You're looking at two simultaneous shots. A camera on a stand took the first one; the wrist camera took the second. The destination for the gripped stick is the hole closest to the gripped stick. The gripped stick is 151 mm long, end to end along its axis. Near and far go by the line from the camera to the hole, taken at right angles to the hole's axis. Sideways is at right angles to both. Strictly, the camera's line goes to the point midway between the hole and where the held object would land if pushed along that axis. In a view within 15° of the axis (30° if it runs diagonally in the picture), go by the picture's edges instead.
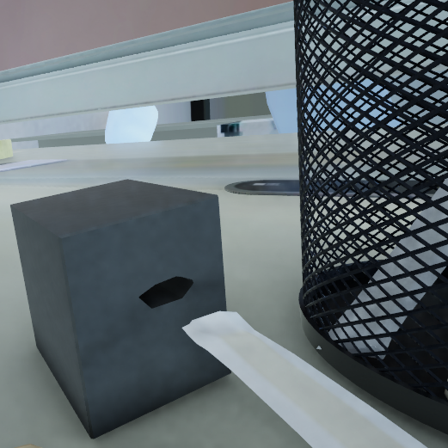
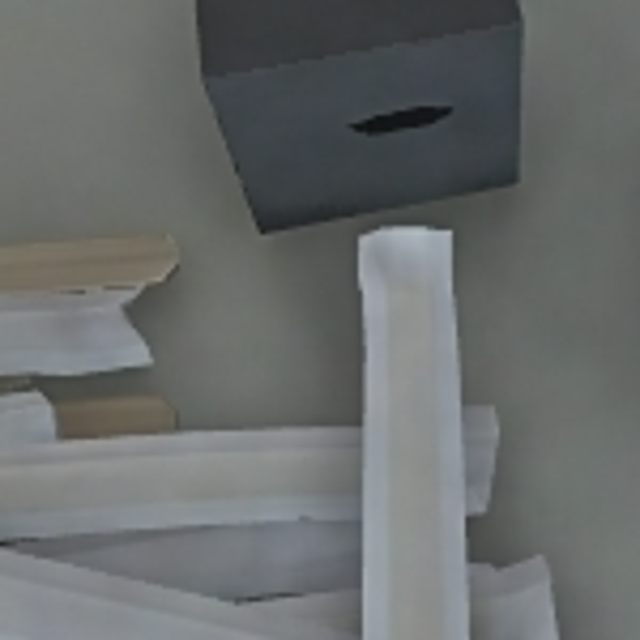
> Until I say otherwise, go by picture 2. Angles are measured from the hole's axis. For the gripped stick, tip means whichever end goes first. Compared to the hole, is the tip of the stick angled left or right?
Right.

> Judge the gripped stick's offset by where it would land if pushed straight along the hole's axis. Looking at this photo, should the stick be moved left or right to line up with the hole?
It should be moved right.

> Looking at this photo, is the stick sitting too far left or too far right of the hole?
It's sitting too far left.

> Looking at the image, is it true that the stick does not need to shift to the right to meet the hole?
No

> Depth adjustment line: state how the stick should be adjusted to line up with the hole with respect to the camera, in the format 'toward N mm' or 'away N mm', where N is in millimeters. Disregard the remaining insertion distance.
away 0.6 mm

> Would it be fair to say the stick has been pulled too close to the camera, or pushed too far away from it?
pulled
